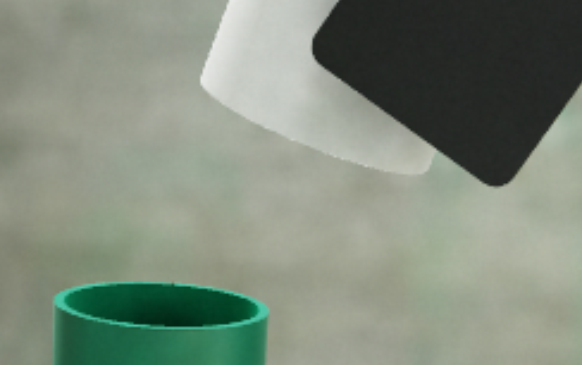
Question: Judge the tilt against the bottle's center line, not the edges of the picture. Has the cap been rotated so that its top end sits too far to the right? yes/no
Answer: yes

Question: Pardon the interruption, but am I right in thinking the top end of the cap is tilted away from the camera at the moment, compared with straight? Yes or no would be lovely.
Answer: No

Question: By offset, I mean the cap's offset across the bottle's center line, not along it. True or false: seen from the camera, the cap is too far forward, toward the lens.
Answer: False

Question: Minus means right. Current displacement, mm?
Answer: -13.6 mm
